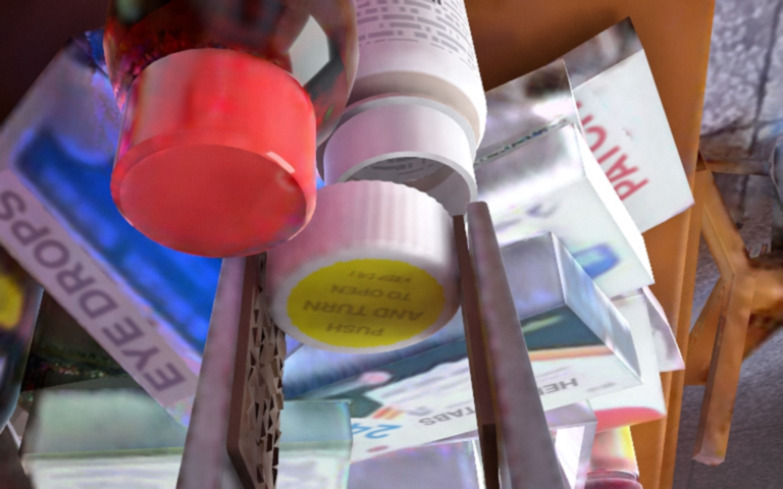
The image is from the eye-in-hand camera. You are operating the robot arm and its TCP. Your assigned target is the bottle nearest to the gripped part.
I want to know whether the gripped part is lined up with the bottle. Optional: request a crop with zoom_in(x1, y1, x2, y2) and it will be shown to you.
zoom_in(160, 30, 540, 410)
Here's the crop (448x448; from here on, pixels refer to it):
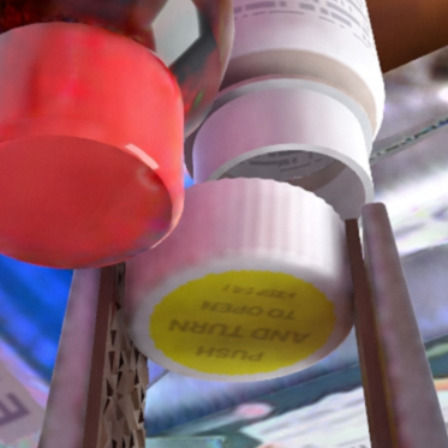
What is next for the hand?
Move the gripped part 9 mm right and 1 mm closer to the camera. Then guide it straight on.
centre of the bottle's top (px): [285, 206]
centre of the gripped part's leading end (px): [238, 252]
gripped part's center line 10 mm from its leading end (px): [241, 300]
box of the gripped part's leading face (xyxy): [126, 177, 348, 315]
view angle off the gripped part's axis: 52 deg
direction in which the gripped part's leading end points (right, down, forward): [-0.07, -0.79, 0.62]
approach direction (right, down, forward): [-0.08, -0.79, 0.61]
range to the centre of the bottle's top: 17.0 cm
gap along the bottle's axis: 8 mm
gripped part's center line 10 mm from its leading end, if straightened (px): [241, 300]
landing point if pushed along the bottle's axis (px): [235, 216]
